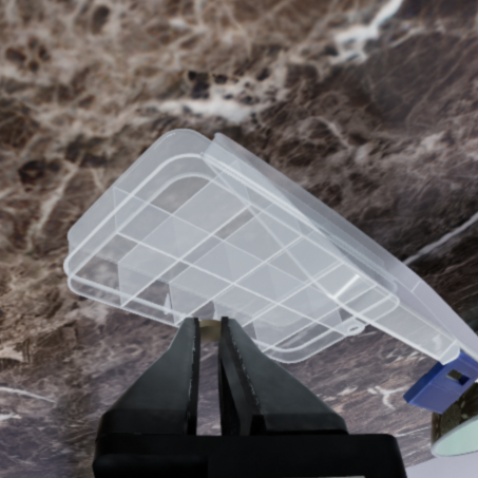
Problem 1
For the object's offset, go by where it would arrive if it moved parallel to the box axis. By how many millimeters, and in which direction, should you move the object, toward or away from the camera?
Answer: 3.9 mm away from the camera

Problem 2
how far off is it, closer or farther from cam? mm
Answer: closer, 3.9 mm

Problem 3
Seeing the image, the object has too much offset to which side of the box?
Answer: The left

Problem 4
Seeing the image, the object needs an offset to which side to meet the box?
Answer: The right

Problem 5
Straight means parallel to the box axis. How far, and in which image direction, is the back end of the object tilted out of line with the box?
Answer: 9° to the left

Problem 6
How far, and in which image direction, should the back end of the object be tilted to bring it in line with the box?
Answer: 9° to the right

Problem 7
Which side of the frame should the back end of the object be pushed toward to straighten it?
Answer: Right
